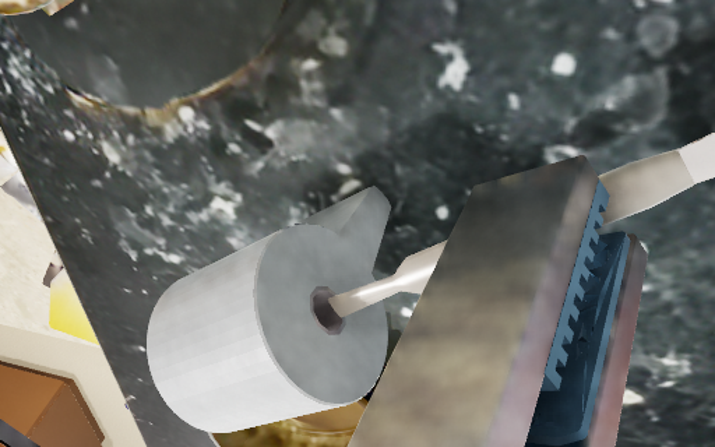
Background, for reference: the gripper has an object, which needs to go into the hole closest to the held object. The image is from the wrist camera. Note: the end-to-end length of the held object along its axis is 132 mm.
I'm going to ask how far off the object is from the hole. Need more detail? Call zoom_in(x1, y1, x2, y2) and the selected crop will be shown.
zoom_in(290, 220, 460, 390)
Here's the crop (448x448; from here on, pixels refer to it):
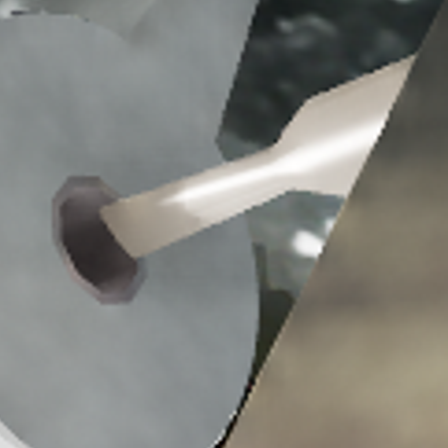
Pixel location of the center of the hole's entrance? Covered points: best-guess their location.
(100, 239)
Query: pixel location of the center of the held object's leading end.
(117, 233)
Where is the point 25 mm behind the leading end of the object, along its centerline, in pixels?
(351, 140)
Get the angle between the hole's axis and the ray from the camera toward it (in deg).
48°
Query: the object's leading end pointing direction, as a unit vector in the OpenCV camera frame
[-0.78, 0.37, 0.51]
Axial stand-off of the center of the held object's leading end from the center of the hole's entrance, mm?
3.5 mm
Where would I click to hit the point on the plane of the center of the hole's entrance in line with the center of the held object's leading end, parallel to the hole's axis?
(89, 243)
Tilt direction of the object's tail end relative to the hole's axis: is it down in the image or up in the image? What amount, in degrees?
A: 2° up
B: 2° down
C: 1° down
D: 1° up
A
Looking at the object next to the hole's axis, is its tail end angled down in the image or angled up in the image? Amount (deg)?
up, 2°
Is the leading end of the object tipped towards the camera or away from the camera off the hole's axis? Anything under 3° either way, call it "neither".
towards
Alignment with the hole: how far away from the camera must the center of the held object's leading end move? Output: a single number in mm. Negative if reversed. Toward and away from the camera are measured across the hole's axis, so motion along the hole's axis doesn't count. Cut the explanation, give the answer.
+1.5
